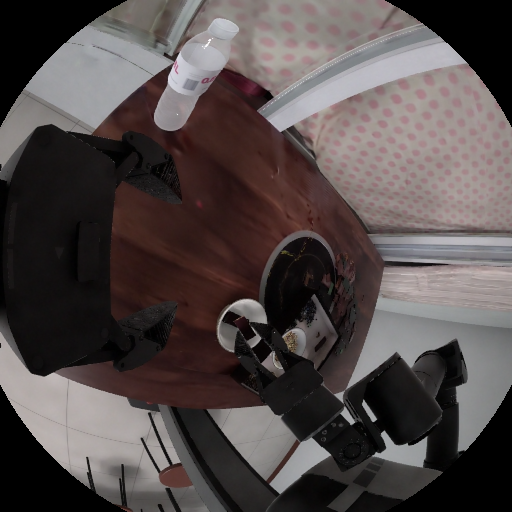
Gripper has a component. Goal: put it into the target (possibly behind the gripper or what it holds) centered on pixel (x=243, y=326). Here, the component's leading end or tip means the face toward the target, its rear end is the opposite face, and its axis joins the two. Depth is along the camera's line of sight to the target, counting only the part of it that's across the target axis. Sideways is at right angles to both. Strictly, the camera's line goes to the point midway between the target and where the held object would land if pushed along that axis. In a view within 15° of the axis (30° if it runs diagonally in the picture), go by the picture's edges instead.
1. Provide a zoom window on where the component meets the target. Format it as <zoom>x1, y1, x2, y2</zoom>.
<zoom>190, 270, 290, 370</zoom>
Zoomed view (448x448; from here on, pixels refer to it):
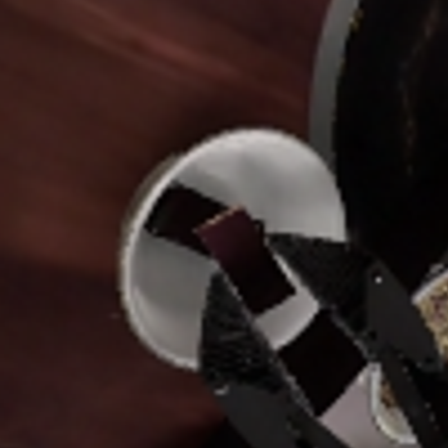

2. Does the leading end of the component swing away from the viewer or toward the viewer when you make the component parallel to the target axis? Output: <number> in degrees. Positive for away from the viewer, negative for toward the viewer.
-9

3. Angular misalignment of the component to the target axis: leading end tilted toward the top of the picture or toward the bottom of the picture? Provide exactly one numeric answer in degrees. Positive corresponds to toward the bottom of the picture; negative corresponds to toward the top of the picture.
-12

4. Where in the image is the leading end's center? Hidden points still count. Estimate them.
(247, 261)

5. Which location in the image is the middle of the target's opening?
(240, 255)

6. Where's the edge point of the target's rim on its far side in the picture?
(315, 300)

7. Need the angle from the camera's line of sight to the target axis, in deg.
38°

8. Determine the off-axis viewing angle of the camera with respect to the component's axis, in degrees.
32°

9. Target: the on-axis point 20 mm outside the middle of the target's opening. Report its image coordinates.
(266, 270)

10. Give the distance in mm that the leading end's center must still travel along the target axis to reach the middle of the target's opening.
Can't tell exactly at this size: roughly 0 to 33 mm. A closer look would settle it.

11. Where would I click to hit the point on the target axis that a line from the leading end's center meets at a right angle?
(250, 261)

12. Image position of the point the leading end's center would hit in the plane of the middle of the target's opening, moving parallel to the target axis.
(237, 255)
